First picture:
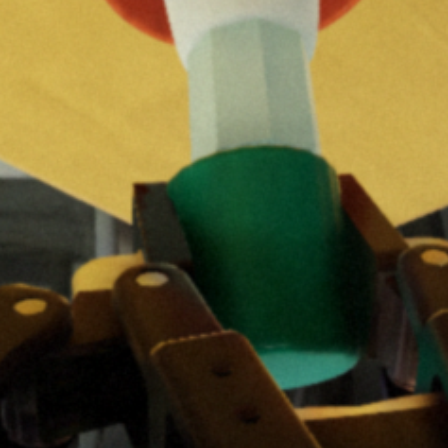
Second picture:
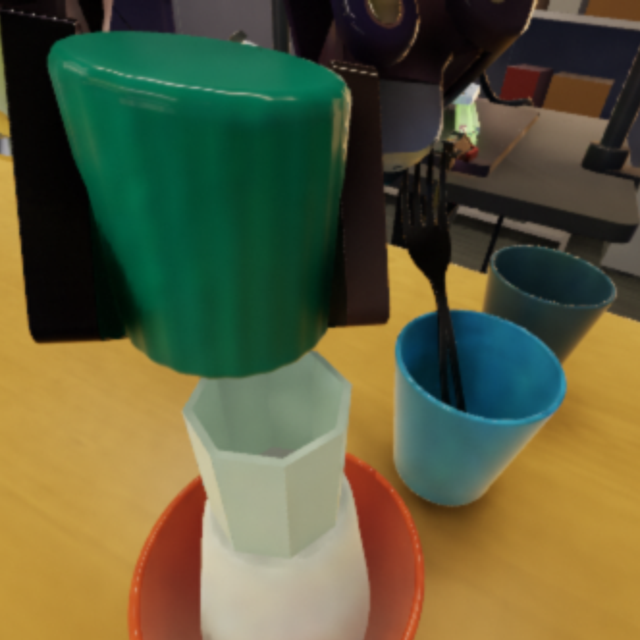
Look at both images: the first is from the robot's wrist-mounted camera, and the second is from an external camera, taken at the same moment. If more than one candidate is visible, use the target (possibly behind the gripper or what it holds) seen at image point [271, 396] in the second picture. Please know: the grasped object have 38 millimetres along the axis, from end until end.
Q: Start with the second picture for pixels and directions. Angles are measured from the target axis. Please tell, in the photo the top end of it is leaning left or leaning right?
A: right
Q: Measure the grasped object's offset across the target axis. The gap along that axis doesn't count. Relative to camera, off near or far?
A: Far
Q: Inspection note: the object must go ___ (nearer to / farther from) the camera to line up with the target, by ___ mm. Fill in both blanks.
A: Nearer to, 12.5 mm
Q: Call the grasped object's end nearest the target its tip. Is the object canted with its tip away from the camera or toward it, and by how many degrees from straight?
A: Tip away from the camera, 3°
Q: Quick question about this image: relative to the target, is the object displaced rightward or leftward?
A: It's displaced leftward.
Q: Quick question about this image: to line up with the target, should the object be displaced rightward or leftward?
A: It should be displaced rightward.
